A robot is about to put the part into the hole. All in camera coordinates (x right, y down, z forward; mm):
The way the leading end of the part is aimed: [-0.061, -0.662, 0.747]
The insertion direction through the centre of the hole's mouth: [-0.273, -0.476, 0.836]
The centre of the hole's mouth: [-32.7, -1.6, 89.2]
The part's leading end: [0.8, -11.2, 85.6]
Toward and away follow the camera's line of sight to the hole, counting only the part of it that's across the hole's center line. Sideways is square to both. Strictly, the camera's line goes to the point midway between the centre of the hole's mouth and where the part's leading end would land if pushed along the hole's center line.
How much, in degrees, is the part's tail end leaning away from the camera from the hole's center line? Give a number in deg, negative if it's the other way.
+10
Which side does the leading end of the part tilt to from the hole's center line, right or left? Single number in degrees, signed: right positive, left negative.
+14
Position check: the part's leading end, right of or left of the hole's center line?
Right
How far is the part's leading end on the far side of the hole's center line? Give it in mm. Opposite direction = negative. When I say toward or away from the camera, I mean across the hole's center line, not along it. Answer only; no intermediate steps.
-5
